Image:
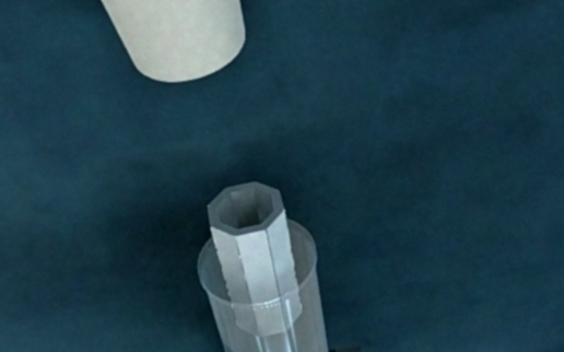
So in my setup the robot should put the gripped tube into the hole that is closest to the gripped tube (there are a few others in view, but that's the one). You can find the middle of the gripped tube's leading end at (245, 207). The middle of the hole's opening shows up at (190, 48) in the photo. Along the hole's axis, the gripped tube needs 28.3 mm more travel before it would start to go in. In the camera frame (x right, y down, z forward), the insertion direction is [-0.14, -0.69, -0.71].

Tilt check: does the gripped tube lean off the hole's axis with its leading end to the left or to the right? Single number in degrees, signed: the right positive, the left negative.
4
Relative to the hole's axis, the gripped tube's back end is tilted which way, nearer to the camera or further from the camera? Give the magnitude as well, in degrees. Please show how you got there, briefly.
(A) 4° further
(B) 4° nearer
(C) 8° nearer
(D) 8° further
Leading end at (245, 207)
30 mm back along its center line: (272, 328)
If it were straight, that would be at (282, 316)
The difference has a component of 8.9 px nearer to the camera
At about 4.54 px/mm, that's 8.9 / 4.54 = 2.0 mm
Its back end leans asin(2.0 / 30) = 4° that way, so its leading end points further from the camera
Final answer: B
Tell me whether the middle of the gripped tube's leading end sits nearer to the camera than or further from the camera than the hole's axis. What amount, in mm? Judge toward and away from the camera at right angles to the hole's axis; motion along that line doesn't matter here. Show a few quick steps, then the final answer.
Leading end at (245, 207), hole at (190, 48)
Gap along the axis ≈ 28.3 mm
Pushed straight in, it lands at (195, 59)
Its miss has a component of 11.6 px nearer to the camera
Scale that way ≈ 4.38 px/mm
Offset = 11.6 / 4.38 = 2.6 mm
Final answer: 2.6 mm nearer
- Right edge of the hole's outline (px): (239, 33)
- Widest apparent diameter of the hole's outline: 100 px
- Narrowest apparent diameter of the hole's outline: 55 px
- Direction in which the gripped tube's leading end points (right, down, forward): [-0.09, -0.75, -0.65]
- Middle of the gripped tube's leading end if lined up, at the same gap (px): (240, 196)
